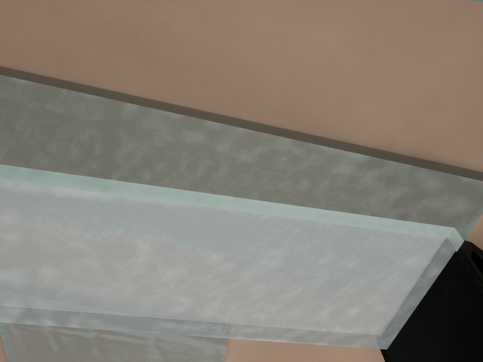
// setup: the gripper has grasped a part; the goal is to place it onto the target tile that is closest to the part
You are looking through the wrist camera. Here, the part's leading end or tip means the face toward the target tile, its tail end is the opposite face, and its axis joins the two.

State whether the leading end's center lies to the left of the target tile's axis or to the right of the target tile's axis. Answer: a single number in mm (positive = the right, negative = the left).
-0.8
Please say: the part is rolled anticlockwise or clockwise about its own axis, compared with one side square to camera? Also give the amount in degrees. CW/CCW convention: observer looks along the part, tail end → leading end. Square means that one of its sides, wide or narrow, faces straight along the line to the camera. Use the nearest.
Clockwise, 10°
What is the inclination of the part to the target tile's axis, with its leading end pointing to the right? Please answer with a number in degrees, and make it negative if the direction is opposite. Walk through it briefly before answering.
Leading end at (188, 261)
10 mm back along its center line: (189, 315)
If it were straight, that would be at (172, 314)
The difference has a component of 16.4 px to the right
At about 7.41 px/mm, that's 16.4 / 7.41 = 2.2 mm
Its tail end leans asin(2.2 / 10) = 13° that way, so its leading end points to the left
Answer: -13
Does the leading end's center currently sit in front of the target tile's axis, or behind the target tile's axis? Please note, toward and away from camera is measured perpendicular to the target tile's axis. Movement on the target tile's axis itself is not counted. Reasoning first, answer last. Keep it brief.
Leading end at (188, 261), target tile at (214, 194)
Gap along the axis ≈ 12.4 mm
Pushed straight on, it lands at (204, 211)
Its miss has a component of 19.1 px away from the viewer
Scale that way ≈ 4.48 px/mm
Offset = 19.1 / 4.48 = 4.3 mm
Answer: Behind
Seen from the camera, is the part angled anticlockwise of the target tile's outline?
No
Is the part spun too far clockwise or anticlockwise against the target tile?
clockwise
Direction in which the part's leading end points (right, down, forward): [-0.10, -0.58, 0.81]
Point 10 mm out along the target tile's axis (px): (203, 233)
